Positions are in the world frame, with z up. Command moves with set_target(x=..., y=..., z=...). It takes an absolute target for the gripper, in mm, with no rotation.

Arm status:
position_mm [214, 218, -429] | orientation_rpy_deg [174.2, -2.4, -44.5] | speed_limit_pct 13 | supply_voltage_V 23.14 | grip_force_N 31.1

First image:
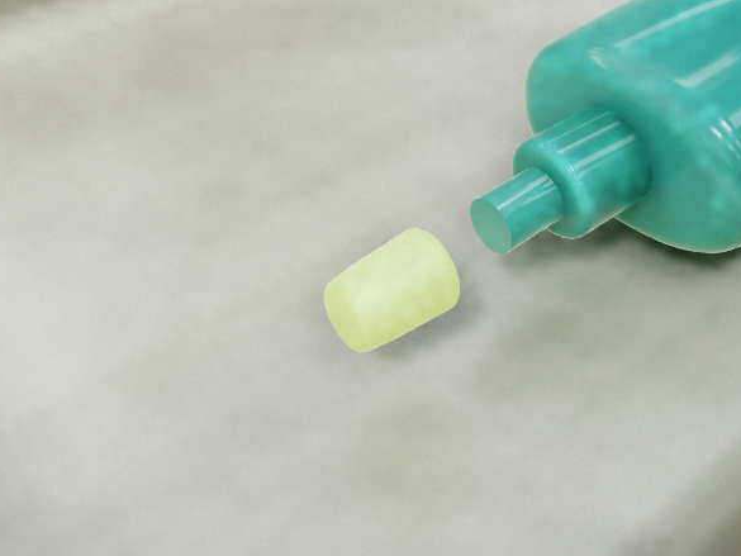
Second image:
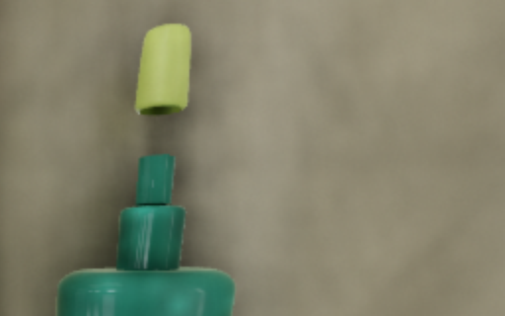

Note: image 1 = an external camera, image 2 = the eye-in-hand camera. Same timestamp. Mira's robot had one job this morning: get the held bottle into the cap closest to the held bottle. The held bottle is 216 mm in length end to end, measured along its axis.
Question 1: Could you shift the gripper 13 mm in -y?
set_target(x=214, y=205, z=-429)

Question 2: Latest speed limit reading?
13%
